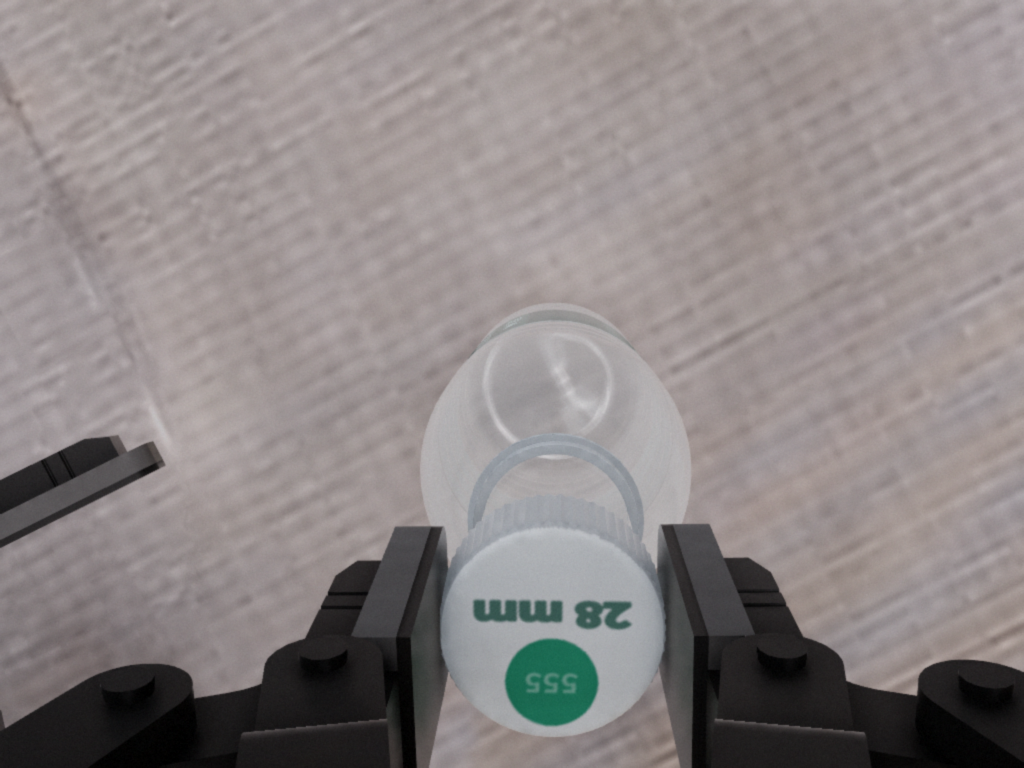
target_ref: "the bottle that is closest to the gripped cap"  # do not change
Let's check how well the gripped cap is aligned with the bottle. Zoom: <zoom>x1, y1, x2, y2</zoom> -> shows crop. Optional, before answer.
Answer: <zoom>390, 388, 770, 768</zoom>
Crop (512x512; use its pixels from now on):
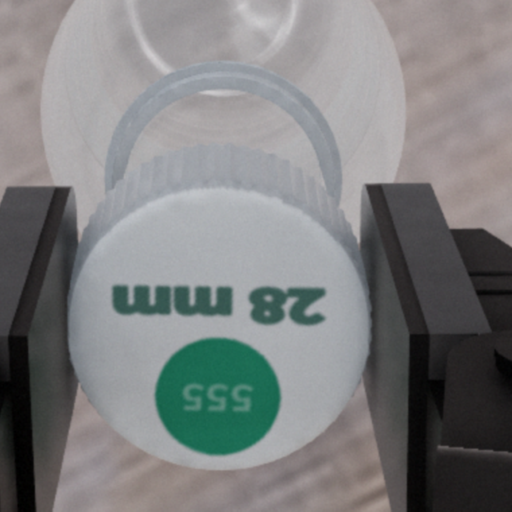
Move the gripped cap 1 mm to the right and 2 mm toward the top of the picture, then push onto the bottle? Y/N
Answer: No. Swing the gripped cap's rear end 4.5° toward the top of the picture, pivoting on its leading end. Then make that move, and slide it straight on.
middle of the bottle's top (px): (223, 210)
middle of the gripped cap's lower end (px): (218, 282)
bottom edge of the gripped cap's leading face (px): (217, 418)
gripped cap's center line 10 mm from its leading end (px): (218, 317)
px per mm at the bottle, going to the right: 8.1
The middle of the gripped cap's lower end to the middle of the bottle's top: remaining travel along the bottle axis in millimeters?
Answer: Can't tell exactly when looking along the axis: roughly 21 to 41 mm. A side view would settle it.
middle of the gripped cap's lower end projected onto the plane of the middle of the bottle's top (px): (217, 223)
